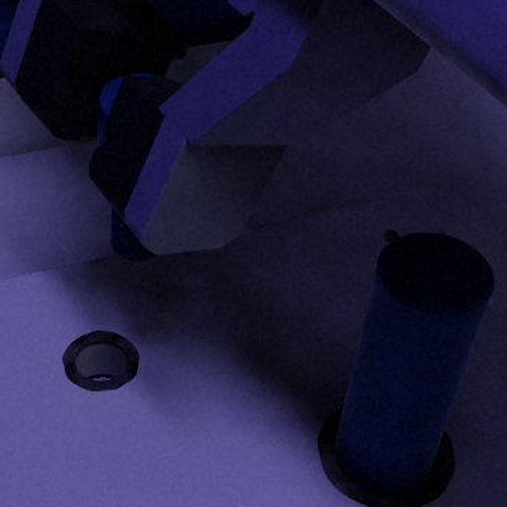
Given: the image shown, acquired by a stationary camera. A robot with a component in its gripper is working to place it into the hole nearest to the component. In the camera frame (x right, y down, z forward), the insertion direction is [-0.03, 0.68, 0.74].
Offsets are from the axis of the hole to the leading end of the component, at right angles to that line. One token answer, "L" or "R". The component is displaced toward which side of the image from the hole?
R
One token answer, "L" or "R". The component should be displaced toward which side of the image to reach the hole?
L
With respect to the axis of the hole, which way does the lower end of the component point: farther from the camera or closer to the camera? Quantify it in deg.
Farther, 2 degrees
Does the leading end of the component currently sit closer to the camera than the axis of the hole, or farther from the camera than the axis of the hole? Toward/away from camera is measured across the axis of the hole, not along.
Farther
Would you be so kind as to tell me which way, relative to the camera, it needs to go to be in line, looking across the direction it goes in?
Toward the camera
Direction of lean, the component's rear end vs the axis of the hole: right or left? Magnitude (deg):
Right, 2 degrees
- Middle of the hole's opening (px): [101, 360]
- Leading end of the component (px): [136, 244]
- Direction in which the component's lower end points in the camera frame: [-0.07, 0.66, 0.75]
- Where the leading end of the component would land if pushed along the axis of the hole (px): [135, 344]
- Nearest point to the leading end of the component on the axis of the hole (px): [98, 259]
